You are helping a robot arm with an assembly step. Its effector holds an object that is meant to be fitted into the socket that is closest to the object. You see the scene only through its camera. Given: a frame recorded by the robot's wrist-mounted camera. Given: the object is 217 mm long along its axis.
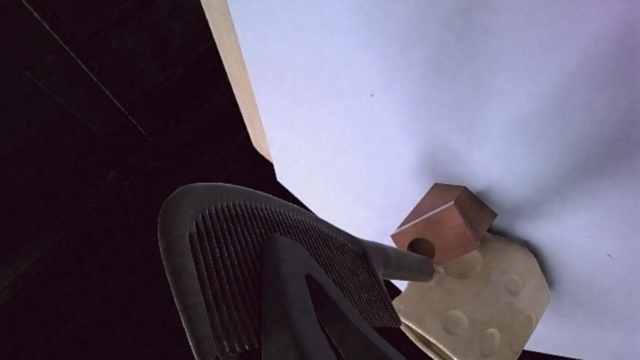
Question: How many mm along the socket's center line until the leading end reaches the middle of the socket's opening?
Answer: Hard to tell when looking along the axis: about 0 to 23 mm. A side view would help.
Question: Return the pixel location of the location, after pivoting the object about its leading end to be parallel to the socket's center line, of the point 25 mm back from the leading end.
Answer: (421,280)
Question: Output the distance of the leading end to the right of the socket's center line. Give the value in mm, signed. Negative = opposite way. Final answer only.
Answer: +7.5
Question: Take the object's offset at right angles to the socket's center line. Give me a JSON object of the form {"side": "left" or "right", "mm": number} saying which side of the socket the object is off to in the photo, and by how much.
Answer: {"side": "right", "mm": 7.5}
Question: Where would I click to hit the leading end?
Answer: (425,269)
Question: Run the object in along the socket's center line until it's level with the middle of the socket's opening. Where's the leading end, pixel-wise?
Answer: (426,265)
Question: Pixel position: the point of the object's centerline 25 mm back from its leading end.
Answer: (413,268)
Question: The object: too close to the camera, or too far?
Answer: Too far
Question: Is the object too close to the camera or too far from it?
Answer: Too far
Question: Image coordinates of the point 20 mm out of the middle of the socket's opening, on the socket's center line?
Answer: (418,257)
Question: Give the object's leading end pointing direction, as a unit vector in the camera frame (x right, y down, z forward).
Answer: [0.55, 0.26, 0.79]
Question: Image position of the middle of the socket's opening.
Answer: (421,250)
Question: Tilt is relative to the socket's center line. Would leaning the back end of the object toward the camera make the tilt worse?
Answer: Yes
